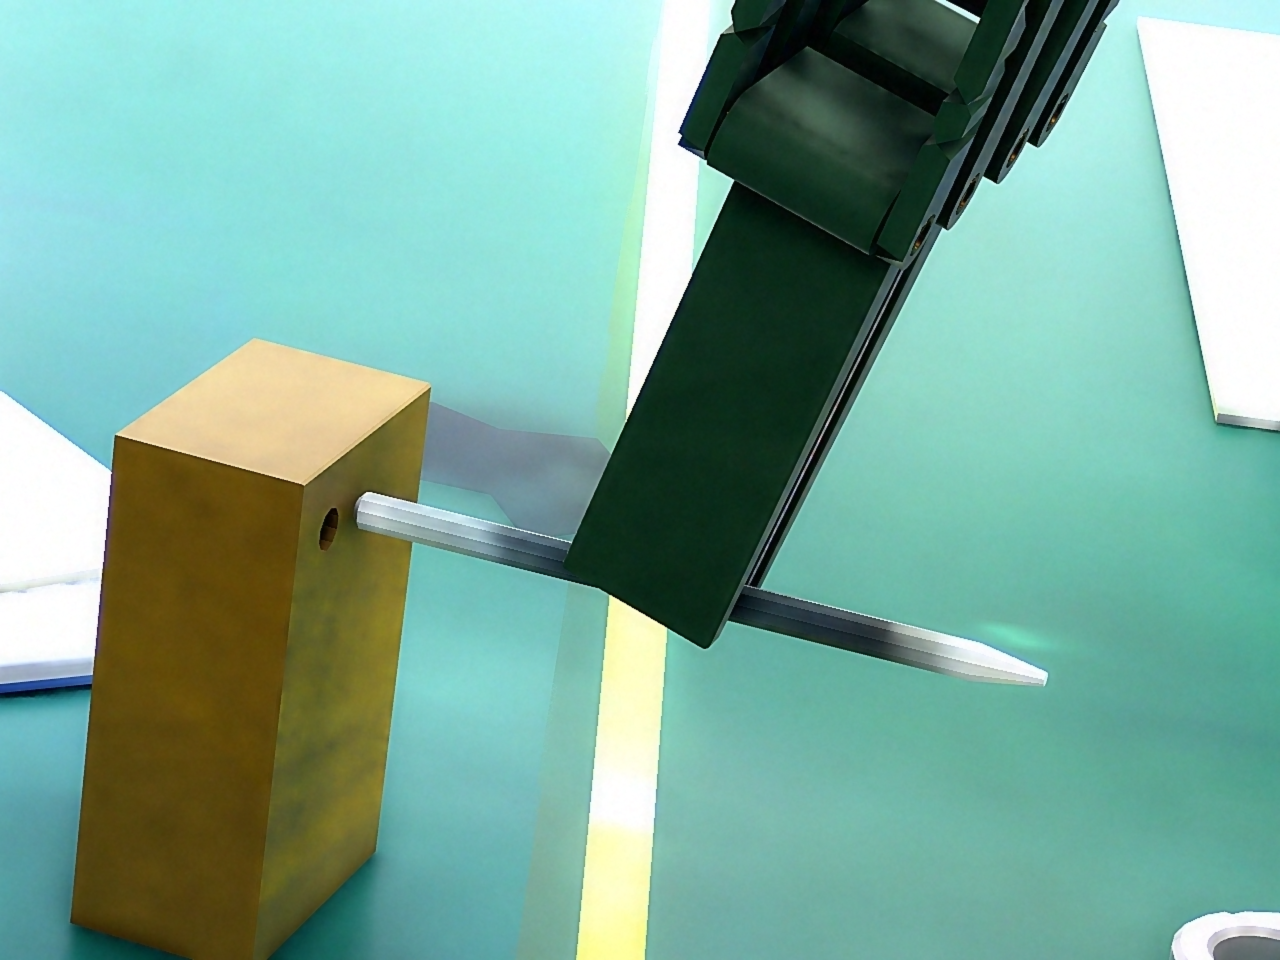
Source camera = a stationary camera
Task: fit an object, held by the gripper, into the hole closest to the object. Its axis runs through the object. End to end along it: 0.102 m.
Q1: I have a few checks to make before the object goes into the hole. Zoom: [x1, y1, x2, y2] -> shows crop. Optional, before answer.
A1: [270, 360, 510, 600]
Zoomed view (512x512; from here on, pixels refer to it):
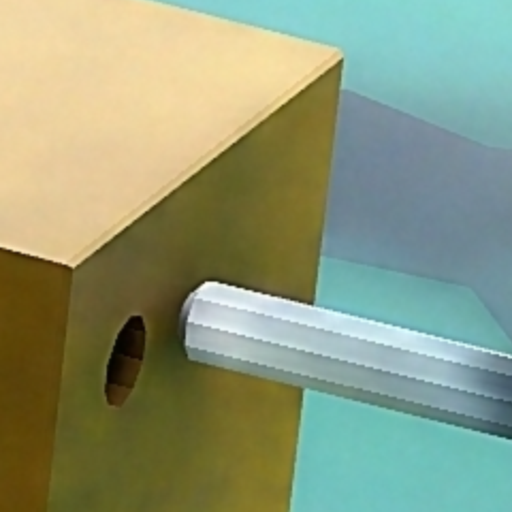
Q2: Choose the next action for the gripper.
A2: Move the object 3.9 mm down in the image and 7.4 mm toward the camera. Then guide it straight in.
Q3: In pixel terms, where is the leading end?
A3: (188, 317)
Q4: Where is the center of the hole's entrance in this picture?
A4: (125, 362)
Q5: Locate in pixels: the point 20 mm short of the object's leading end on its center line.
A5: (464, 386)
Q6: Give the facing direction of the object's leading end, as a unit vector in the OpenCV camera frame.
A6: [-0.93, -0.23, 0.29]
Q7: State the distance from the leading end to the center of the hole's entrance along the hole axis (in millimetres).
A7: 0.8 mm
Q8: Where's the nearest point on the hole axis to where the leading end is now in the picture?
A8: (136, 365)
